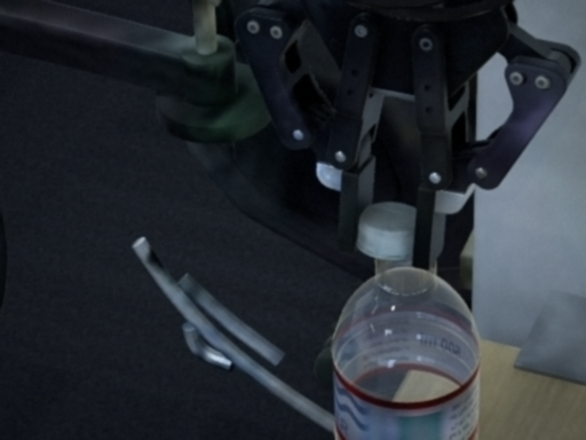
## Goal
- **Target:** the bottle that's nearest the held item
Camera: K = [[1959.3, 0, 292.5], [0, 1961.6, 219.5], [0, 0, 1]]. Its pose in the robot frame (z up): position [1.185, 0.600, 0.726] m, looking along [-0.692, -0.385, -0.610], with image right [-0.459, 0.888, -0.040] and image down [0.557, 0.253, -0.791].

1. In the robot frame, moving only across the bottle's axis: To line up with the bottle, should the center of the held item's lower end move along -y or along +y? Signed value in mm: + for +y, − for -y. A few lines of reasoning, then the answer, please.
Move right ≈ 6.1 mm, along [-0.43, 0.90, 0.00]
Move to the far side ≈ 1.8 mm, along [-0.90, -0.43, 0.00]
y: 6.1 × 0.9 + 1.8 × -0.43 = 4.7 mm
Answer: 4.7
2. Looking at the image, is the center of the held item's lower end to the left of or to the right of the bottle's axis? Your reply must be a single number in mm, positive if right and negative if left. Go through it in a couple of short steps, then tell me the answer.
Bottom at [390, 242], bottle at [405, 259]
Gap along the axis ≈ 10.0 mm
Pushed straight on, it lands at [390, 262]
Its miss has a component of 14.8 px left
Scale that way ≈ 2.42 px/mm
Offset = 14.8 / 2.42 = 6.1 mm
Answer: -6.1
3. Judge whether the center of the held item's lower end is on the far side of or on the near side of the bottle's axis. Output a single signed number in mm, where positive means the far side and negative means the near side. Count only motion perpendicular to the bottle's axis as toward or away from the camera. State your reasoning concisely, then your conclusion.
Bottom at [390, 242], bottle at [405, 259]
Gap along the axis ≈ 10.0 mm
Pushed straight on, it lands at [390, 262]
Its miss has a component of 2.7 px to the near side
Scale that way ≈ 1.52 px/mm
Offset = 2.7 / 1.52 = 1.8 mm
Answer: -1.8
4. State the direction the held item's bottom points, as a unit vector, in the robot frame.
[0.17, 0.01, -0.99]
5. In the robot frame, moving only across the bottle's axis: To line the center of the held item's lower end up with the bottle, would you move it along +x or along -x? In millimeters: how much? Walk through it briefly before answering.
Move right ≈ 6.1 mm, along [-0.43, 0.90, 0.00]
Move to the far side ≈ 1.8 mm, along [-0.90, -0.43, 0.00]
x: 6.1 × -0.43 + 1.8 × -0.9 = -4.2 mm
Answer: -x, 4.2 mm
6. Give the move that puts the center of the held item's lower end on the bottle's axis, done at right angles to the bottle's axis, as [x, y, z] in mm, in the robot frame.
[-4.2, 4.8, 0.0]
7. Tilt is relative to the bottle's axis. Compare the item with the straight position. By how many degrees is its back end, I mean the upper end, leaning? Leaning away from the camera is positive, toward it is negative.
+9°
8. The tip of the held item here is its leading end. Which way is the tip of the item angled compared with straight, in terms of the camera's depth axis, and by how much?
Toward the camera, 9°
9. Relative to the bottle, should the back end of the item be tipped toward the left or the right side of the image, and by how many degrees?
Toward the left side, 3 degrees
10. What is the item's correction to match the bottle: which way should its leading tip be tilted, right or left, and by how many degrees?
Right, 3 degrees
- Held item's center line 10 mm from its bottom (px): [391, 221]
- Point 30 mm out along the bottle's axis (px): [405, 201]
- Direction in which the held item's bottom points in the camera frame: [-0.03, 0.88, 0.48]
